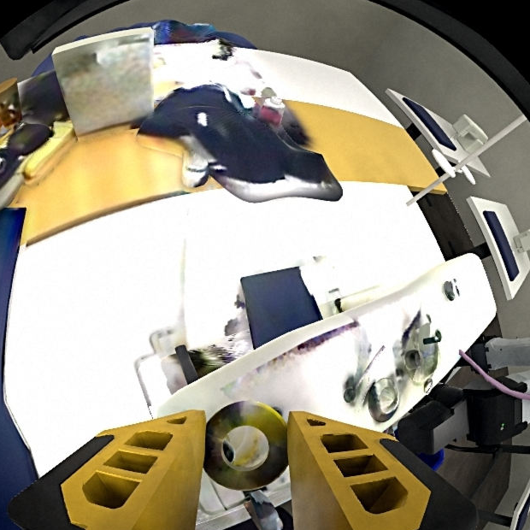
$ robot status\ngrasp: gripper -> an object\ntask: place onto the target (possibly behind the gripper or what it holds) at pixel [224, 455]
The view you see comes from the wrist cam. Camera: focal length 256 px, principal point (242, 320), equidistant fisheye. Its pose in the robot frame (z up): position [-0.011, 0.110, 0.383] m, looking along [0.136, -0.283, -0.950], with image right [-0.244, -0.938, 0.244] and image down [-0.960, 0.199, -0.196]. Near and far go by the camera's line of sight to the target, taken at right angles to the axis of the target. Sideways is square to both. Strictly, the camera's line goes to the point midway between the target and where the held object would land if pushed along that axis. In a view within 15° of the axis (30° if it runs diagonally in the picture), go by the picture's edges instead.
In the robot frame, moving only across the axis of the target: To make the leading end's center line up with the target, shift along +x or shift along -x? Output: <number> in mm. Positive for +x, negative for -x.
-7.7
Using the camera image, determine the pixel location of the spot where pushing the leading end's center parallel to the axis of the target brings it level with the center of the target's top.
(235, 436)
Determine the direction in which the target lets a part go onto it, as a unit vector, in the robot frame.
[0.00, 0.00, -1.00]
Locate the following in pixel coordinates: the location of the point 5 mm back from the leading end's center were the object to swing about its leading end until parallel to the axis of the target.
(248, 449)
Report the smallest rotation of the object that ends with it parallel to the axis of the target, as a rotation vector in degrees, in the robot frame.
[14, -7, 0]
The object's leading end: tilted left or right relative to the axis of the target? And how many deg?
11.2° right
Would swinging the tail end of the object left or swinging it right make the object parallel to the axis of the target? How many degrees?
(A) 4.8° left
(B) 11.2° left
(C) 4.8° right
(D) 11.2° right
D
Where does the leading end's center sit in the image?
(244, 445)
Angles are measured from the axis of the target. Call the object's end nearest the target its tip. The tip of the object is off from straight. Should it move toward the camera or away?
toward
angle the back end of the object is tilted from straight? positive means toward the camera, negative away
+11.5°
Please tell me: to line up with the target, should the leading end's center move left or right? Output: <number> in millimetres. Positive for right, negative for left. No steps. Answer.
-9.6
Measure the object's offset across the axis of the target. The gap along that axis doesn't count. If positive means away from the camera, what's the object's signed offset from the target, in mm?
-4.9 mm
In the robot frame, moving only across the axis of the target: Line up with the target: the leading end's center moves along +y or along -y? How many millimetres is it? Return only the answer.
7.5 mm +y
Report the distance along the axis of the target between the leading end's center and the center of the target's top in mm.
16.3 mm
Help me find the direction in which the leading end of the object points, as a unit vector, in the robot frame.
[-0.12, -0.25, -0.96]
